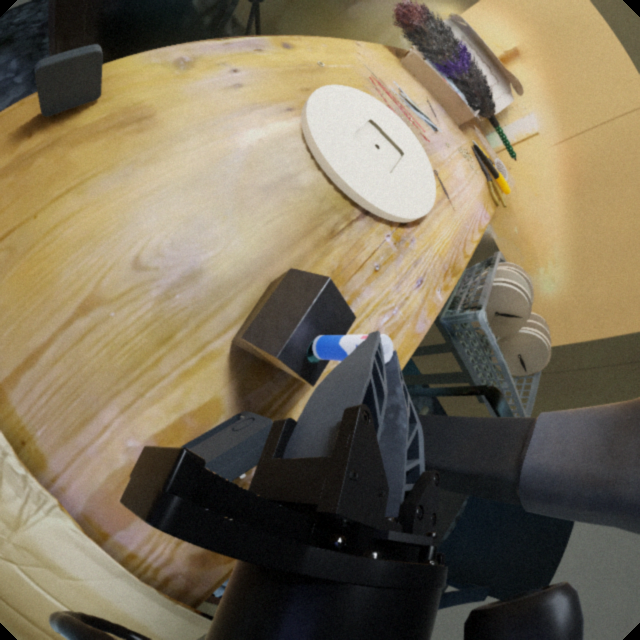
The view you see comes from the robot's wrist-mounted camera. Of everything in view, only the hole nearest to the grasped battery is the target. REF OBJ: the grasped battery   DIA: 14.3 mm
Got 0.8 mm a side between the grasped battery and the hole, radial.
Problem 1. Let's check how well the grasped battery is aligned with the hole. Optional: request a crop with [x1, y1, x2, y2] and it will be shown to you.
[290, 290, 390, 390]
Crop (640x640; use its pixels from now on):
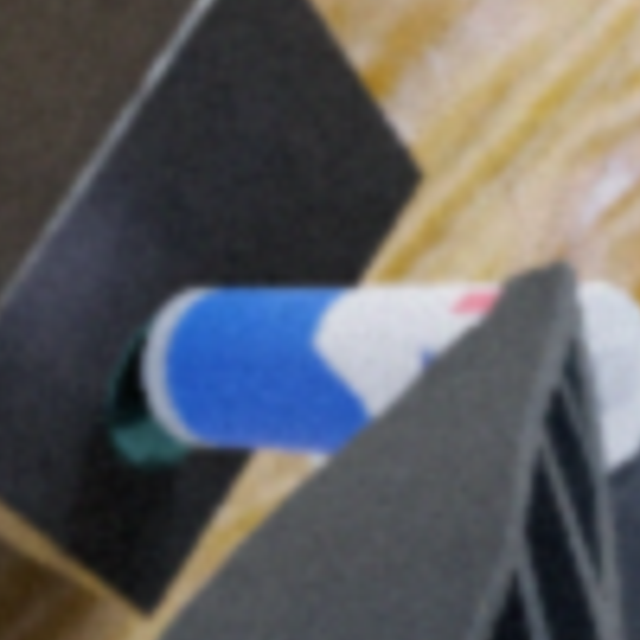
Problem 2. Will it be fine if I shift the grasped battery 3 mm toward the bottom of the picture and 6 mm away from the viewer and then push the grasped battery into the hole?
No. Tilt the grasped battery's rear end 13° toward the bottom of the picture and 17° away from the viewer, pivoting on its leading end. Then make that move, and push it straight in.
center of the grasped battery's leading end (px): (198, 366)
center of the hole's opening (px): (170, 387)
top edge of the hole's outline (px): (204, 312)
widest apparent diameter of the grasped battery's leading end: 154 px
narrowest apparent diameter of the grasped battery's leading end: 120 px
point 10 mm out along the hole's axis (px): (247, 422)
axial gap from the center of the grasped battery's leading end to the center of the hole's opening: 6 mm
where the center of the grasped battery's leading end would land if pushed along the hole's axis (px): (150, 345)
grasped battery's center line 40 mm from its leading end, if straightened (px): (557, 522)
